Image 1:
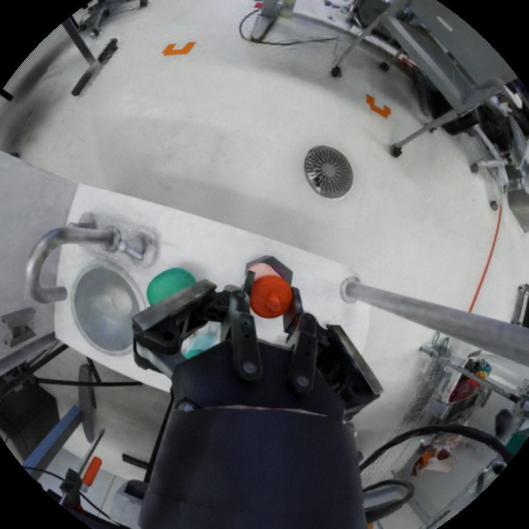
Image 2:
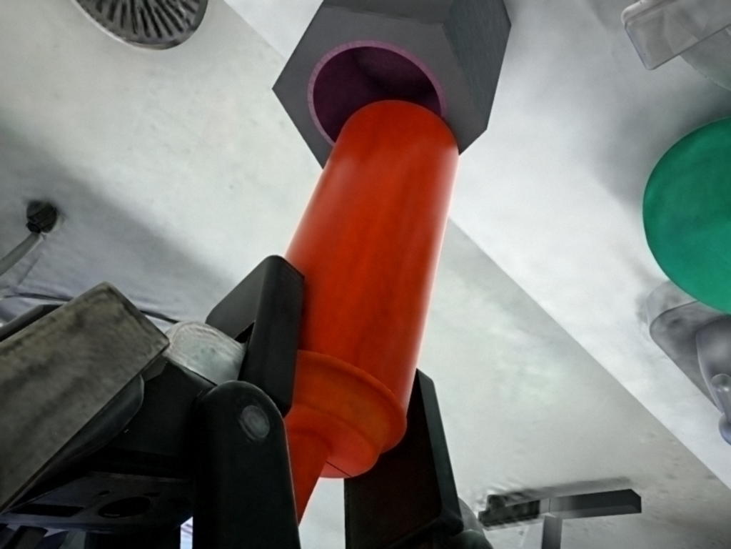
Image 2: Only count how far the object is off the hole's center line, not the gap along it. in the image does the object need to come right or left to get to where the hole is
left

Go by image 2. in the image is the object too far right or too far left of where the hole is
too far right

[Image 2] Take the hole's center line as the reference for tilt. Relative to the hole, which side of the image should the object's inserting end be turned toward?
Right

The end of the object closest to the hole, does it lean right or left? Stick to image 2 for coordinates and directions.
It leans left.

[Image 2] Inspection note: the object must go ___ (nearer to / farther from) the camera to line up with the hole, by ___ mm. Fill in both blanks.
Nearer to, 7.6 mm

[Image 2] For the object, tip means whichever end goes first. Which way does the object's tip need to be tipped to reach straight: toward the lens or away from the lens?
Toward the lens, by 3°.

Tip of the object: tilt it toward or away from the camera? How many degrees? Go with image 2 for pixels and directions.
Toward, 3°

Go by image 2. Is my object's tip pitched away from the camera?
Yes.
